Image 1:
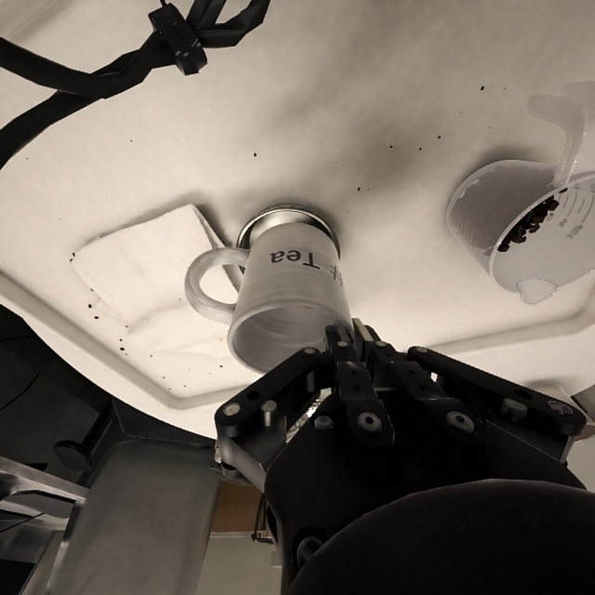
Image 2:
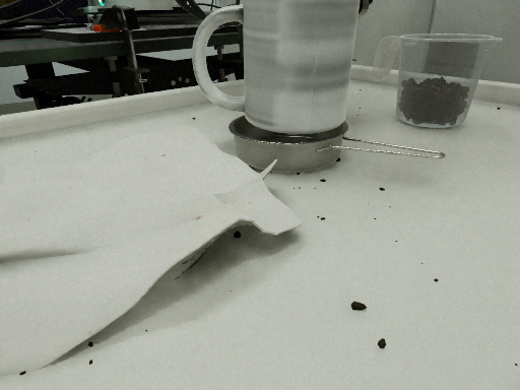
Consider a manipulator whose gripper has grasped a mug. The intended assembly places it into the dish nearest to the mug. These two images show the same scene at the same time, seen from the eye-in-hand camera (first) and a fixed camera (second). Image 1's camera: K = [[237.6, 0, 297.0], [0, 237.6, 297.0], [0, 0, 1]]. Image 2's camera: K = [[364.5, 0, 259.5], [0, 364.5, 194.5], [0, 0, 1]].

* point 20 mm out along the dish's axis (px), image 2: (288, 99)
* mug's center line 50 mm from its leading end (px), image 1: (292, 300)
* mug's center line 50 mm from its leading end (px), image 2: (297, 52)
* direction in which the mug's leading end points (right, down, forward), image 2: [0.00, 0.86, 0.51]
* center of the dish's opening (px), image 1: (288, 259)
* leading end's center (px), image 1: (293, 263)

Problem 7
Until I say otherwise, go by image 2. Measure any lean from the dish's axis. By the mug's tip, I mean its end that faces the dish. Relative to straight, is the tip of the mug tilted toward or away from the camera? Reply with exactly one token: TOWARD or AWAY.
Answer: AWAY
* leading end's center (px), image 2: (294, 116)
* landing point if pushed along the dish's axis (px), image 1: (293, 259)

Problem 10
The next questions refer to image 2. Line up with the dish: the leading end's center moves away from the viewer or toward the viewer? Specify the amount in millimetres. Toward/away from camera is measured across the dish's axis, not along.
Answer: toward, 1.1 mm
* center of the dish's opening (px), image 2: (287, 123)
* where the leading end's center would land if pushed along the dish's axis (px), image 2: (294, 123)
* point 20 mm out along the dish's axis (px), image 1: (287, 270)

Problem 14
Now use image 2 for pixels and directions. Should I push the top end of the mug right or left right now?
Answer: Left

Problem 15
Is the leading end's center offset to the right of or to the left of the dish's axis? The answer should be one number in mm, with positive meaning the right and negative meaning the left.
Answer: 5.3

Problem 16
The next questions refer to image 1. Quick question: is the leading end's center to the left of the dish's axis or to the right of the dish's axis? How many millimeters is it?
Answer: right, 5.4 mm

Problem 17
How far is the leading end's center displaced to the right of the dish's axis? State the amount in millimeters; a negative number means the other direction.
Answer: 5.4
